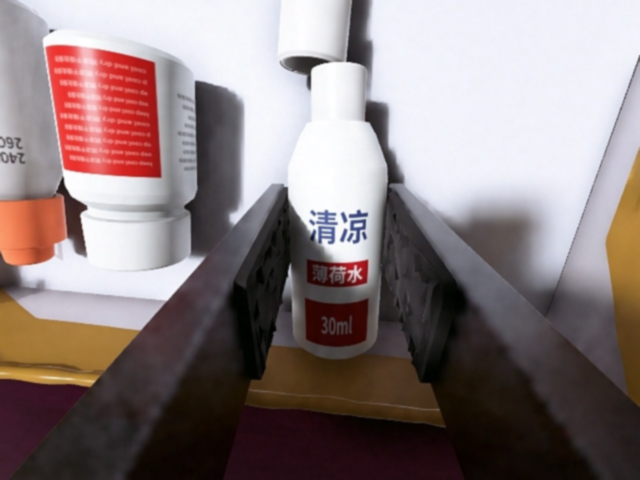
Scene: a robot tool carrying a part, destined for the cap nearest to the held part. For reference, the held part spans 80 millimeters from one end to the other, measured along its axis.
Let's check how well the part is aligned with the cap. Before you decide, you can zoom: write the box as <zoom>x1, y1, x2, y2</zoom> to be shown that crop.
<zoom>230, 0, 470, 240</zoom>
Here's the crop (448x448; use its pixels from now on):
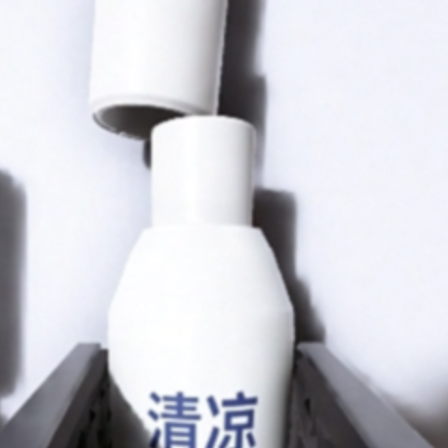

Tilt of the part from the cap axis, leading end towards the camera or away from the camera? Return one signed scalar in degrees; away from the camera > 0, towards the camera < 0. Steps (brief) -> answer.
If it were straight, the part would be seen about 75° from end-on
It's seen about 76° from end-on
Its back end leans 76 - 75 = 1° away from the camera, so its leading end points towards the camera
Answer: -1

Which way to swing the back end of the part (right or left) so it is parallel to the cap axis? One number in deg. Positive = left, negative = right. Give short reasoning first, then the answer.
Leading end at (203, 130)
30 mm back along its center line: (199, 349)
If it were straight, that would be at (180, 348)
The difference has a component of 19.8 px right
At about 6.43 px/mm, that's 19.8 / 6.43 = 3.1 mm
Its back end leans asin(3.1 / 30) = 6° that way, so its leading end points left
Answer: 6

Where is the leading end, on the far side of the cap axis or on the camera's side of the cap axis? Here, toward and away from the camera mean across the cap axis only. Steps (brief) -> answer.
Leading end at (203, 130), cap at (152, 125)
Gap along the axis ≈ 1.3 mm
Pushed straight in, it lands at (204, 120)
Its miss has a component of 11.3 px towards the camera
Scale that way ≈ 2.25 px/mm
Offset = 11.3 / 2.25 = 5.0 mm
Answer: camera's side
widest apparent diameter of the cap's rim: 100 px
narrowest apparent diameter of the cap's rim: 31 px
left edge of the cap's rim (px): (101, 119)
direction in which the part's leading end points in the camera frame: [0.00, -0.96, -0.29]
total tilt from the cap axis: 6°
